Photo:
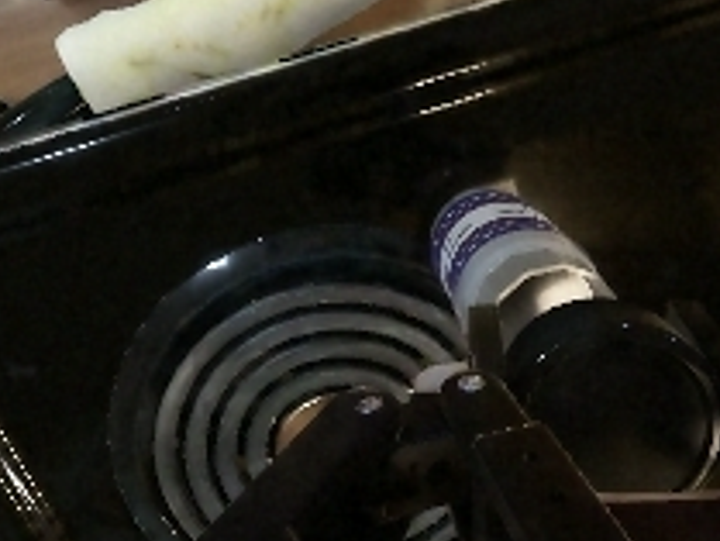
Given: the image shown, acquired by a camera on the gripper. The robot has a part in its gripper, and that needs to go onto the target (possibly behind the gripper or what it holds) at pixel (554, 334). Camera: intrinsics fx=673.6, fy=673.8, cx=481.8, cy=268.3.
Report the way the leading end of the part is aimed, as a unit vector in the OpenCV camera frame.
[-0.04, -0.21, 0.98]

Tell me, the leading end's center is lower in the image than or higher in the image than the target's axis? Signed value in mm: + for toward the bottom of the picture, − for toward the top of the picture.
+1.9

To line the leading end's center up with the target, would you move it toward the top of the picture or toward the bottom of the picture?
up

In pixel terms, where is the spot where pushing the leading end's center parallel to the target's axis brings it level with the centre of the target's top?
(556, 340)

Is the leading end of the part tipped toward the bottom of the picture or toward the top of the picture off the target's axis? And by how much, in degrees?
down, 3.8 deg

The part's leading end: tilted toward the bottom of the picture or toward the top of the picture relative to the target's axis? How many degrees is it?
down, 3.8 deg

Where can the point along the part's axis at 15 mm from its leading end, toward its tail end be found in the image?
(608, 419)

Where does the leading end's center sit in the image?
(594, 390)

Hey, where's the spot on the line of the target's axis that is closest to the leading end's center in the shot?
(592, 383)

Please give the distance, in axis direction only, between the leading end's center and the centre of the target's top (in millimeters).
30.5 mm
